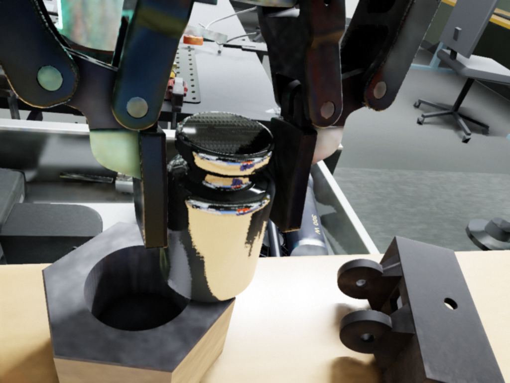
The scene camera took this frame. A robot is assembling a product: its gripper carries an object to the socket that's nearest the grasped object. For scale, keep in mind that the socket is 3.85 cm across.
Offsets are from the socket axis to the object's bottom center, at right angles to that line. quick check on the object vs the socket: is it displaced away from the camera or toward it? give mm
away from the camera, 10.3 mm
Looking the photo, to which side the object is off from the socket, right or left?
Right
